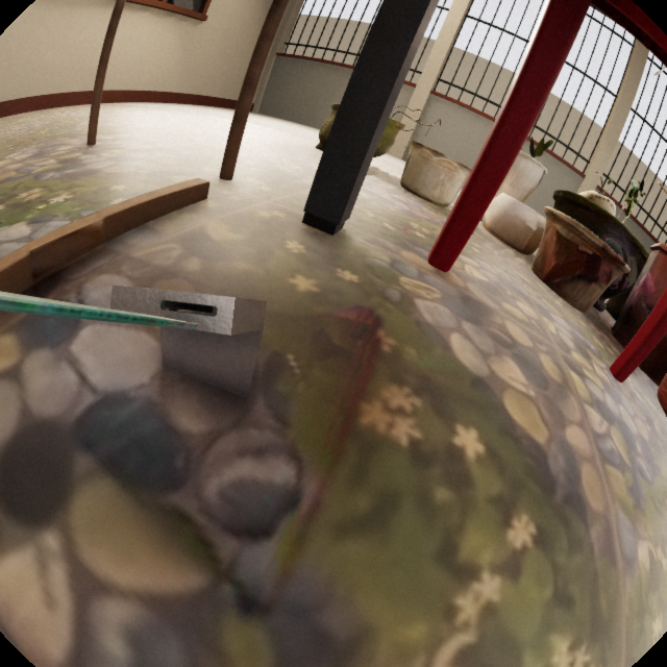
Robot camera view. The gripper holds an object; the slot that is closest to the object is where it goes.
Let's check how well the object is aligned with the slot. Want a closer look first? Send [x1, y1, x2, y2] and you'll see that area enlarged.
[30, 210, 250, 430]
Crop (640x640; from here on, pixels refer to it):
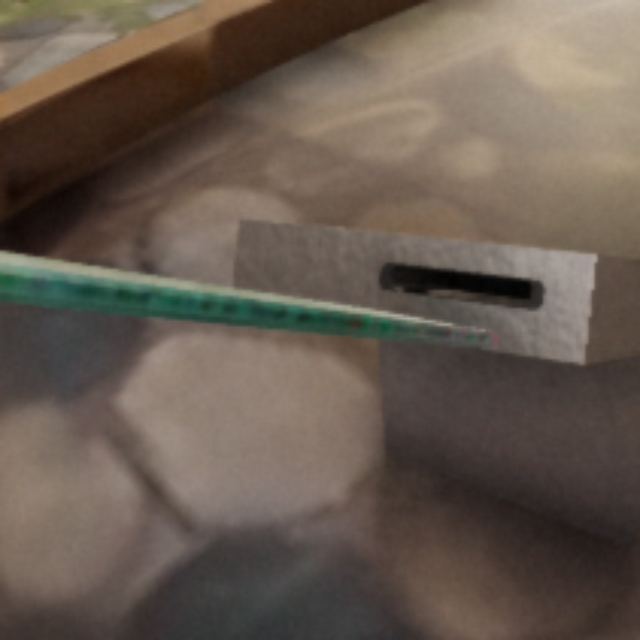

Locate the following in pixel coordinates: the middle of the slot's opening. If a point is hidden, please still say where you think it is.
[457, 285]

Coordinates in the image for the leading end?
[430, 329]

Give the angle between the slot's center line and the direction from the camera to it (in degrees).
31 degrees

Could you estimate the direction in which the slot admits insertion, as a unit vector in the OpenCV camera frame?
[0.07, -0.07, 1.00]

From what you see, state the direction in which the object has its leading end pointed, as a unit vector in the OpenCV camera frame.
[0.03, 0.04, 1.00]

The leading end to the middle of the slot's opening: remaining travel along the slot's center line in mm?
3.0 mm

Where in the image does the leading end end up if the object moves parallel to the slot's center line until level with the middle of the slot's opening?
[446, 327]

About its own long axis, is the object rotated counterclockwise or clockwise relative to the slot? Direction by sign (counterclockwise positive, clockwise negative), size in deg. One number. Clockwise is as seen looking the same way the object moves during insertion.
-2

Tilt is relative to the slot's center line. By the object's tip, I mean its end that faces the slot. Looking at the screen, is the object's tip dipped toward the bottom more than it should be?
Yes

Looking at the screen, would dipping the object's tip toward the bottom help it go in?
No

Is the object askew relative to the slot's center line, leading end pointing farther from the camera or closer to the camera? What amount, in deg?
Farther, 2 degrees

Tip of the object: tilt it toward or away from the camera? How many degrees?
Toward, 2°

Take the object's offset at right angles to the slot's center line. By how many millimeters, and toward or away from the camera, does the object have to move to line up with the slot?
1.3 mm toward the camera.
